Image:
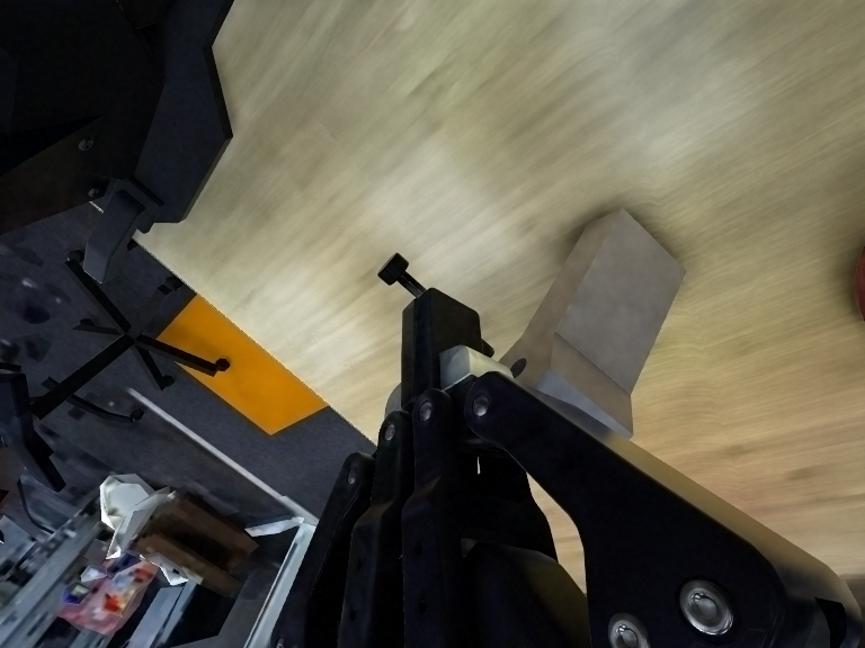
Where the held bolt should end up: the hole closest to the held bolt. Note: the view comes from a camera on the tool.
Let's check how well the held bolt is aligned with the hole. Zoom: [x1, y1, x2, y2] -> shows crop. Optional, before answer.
[450, 330, 570, 450]
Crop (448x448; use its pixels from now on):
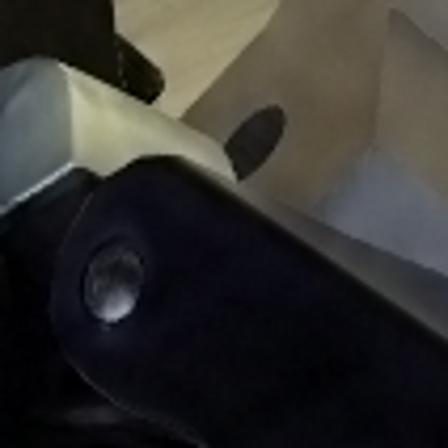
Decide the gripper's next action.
Tilt the held bolt's back end 3° down in the image, pivoting on its leading end. Move the held bolt 2 mm up in the image and 5 mm farther from the camera. Then guide it straight in.
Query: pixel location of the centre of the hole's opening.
(250, 144)
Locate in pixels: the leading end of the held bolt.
(152, 93)
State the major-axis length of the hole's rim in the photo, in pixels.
95
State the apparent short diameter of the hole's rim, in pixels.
42
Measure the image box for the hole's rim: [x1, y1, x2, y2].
[216, 106, 285, 184]
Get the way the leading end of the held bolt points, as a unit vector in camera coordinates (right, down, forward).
[0.73, 0.63, 0.26]
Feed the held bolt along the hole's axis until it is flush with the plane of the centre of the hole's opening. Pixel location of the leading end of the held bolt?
(256, 174)
